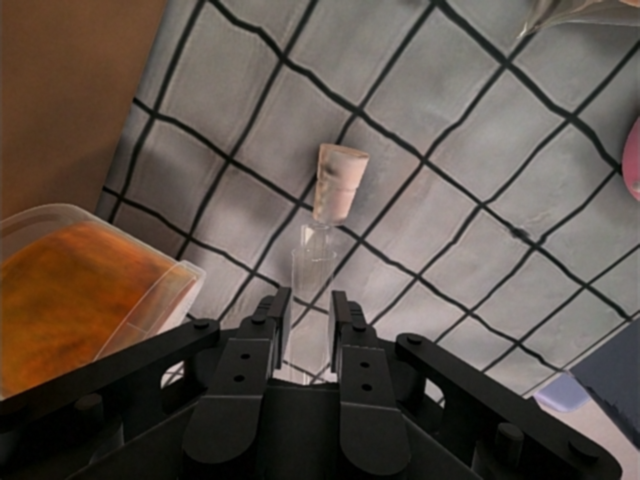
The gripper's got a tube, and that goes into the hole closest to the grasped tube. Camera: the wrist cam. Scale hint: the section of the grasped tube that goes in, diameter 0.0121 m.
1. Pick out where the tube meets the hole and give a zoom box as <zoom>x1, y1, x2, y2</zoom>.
<zoom>260, 200, 400, 340</zoom>
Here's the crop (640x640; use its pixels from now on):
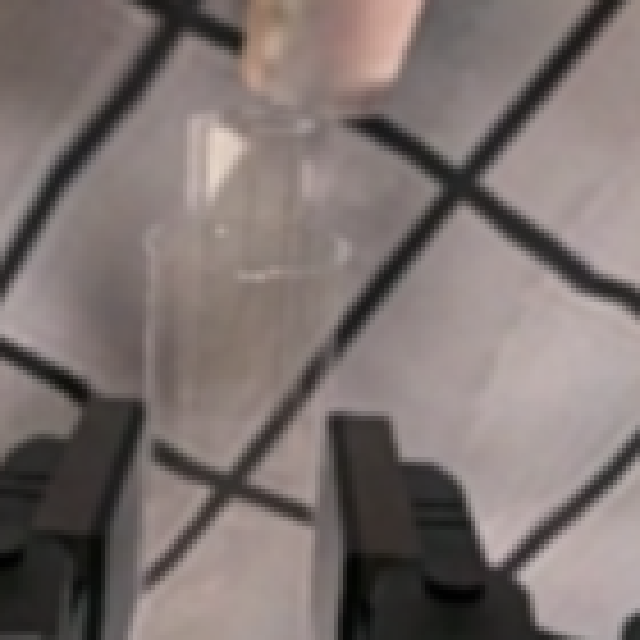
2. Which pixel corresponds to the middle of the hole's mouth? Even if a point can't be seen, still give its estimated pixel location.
(312, 89)
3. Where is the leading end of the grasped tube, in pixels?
(254, 121)
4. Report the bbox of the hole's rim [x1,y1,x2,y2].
[247, 64, 376, 116]
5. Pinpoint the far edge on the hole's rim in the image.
(316, 69)
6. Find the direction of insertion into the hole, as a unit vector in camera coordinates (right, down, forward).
[0.21, -0.90, -0.39]
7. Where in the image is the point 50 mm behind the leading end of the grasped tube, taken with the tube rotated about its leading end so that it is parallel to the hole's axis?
(164, 523)
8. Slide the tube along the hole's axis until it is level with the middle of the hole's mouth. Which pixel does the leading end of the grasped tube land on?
(262, 87)
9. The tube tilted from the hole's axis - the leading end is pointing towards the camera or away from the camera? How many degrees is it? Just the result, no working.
away, 11°
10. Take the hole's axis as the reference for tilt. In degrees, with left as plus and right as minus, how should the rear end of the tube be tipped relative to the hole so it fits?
+9°
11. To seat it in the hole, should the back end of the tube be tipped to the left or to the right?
left
